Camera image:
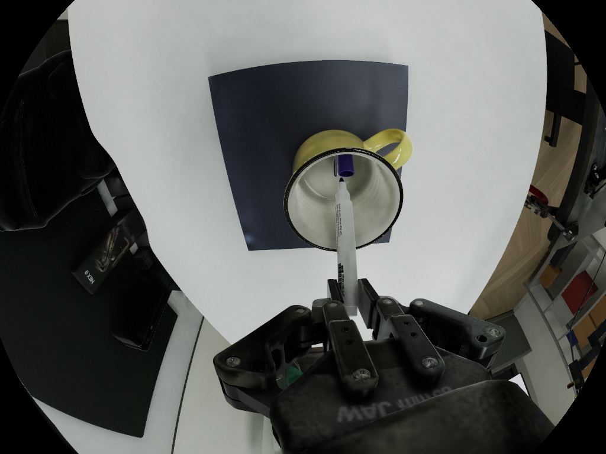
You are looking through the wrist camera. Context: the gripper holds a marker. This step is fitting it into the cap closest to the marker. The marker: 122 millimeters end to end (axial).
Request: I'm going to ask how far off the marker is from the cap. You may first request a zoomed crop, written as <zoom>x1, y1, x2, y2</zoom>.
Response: <zoom>270, 130, 370, 230</zoom>
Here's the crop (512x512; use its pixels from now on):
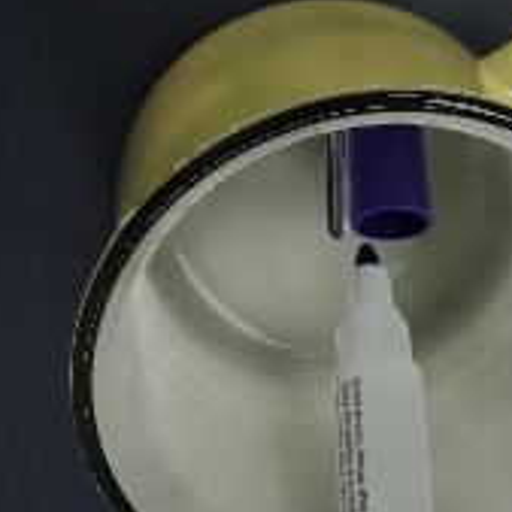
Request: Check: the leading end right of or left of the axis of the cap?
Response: left
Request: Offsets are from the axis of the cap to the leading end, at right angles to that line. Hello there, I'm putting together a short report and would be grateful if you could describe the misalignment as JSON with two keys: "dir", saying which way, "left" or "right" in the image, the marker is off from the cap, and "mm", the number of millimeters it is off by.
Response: {"dir": "left", "mm": 5.1}
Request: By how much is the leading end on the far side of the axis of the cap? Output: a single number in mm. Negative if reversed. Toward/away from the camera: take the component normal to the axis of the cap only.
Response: -3.0
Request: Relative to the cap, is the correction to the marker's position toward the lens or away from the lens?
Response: Away from the lens
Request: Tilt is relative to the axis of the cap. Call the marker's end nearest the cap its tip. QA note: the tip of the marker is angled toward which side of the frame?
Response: Left
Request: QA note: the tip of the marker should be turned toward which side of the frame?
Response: Right
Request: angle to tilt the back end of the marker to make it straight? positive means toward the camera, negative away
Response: -15°
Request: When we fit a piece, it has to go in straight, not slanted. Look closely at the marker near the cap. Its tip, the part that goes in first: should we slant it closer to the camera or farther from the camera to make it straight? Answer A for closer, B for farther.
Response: A
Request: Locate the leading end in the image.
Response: (365, 244)
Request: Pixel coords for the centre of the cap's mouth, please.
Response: (391, 225)
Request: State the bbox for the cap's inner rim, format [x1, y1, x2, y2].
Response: [356, 210, 427, 239]
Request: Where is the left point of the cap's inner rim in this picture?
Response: (356, 226)
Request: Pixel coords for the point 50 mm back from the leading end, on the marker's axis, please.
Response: (384, 492)
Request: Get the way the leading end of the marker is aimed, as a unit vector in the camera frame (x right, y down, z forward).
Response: [0.03, -0.90, 0.44]
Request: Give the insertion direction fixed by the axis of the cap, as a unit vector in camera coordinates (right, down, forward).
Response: [0.00, -0.98, 0.19]
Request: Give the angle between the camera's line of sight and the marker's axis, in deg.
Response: 52°
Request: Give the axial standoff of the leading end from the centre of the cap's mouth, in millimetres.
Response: 4.9 mm
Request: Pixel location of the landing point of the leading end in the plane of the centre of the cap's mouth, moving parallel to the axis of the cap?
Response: (364, 219)
